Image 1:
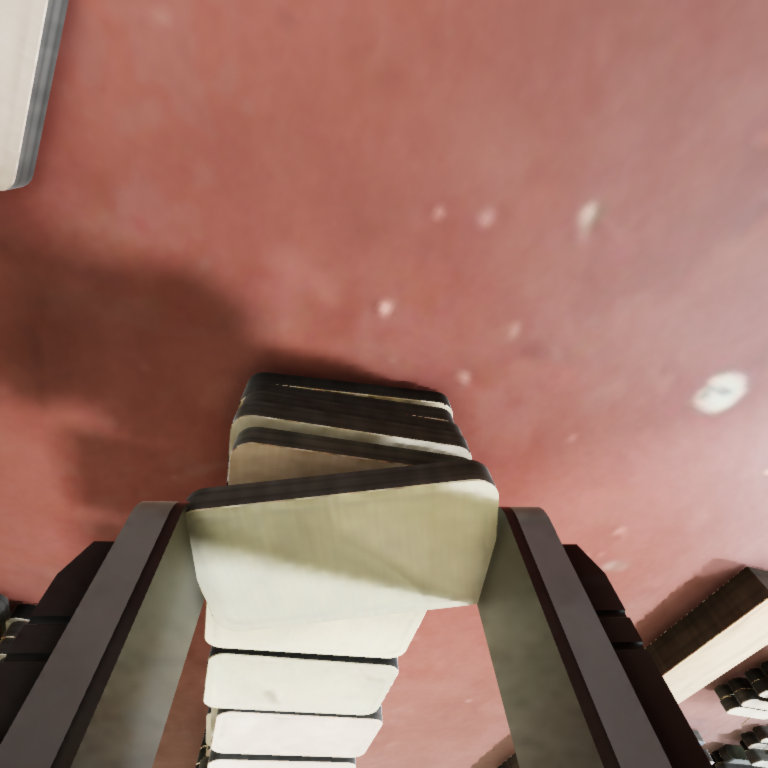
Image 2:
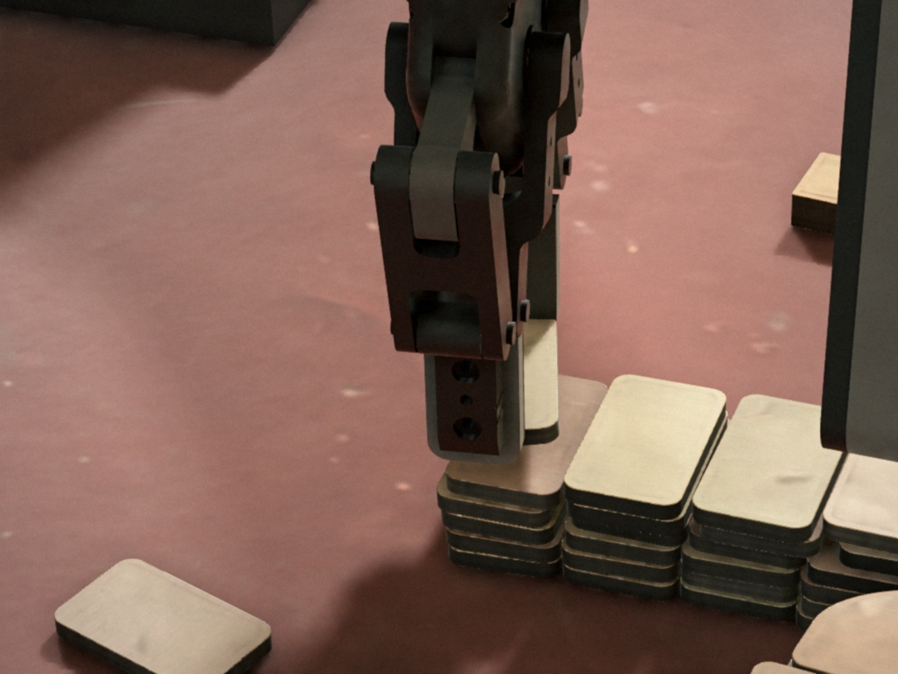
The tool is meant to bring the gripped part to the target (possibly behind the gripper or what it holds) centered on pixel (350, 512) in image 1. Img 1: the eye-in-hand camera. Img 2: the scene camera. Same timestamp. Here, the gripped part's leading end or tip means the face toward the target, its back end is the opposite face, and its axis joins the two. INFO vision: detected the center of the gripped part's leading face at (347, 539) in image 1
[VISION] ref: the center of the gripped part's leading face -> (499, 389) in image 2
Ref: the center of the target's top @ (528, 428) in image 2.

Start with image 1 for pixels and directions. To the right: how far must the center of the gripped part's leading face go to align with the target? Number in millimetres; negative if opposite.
0.4
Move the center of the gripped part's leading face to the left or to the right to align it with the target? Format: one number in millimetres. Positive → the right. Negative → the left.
0.4
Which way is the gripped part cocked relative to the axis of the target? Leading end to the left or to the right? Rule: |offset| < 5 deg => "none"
none
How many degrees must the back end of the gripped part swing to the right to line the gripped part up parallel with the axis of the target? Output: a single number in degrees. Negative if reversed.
0
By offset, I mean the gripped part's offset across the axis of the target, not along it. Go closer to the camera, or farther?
Farther.
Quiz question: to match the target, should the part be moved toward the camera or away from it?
Away from it
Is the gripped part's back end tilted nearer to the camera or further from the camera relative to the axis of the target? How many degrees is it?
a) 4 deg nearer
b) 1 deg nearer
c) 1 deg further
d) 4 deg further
a
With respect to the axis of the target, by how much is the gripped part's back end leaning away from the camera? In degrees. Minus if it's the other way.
-4
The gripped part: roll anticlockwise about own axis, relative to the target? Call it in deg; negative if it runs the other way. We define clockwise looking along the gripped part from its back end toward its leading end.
18
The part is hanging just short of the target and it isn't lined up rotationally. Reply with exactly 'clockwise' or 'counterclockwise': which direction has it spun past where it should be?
counterclockwise
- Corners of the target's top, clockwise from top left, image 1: (229, 438), (488, 475), (442, 568), (222, 546)
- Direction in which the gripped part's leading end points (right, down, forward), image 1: [-0.07, -0.47, 0.88]
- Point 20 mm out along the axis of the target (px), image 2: (526, 361)
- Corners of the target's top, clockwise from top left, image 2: (502, 363), (613, 382), (555, 497), (439, 476)
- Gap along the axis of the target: 11.7 mm
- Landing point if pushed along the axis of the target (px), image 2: (500, 428)
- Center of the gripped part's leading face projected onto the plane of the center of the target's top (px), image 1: (348, 487)
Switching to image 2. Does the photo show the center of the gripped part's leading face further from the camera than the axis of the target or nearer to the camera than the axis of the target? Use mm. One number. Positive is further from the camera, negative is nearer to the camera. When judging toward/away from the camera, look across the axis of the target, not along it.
0.5
